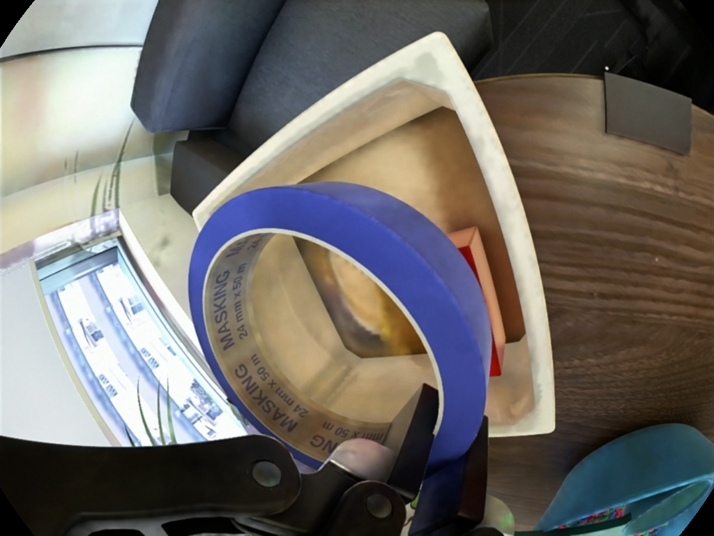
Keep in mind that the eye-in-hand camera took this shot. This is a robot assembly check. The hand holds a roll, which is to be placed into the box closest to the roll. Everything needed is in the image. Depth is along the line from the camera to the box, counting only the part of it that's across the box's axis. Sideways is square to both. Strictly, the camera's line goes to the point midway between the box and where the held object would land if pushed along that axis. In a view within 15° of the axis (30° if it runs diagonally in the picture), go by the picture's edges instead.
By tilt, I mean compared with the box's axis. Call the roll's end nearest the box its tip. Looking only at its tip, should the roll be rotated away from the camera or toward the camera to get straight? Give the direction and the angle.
Toward the camera, 5°
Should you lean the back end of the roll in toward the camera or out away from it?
away
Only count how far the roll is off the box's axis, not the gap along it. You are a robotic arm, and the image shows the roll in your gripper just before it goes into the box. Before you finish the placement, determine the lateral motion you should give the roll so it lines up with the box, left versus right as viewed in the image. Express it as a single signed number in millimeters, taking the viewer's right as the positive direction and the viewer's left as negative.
-4.9 mm
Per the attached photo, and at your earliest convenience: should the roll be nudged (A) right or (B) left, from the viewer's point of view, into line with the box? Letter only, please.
B
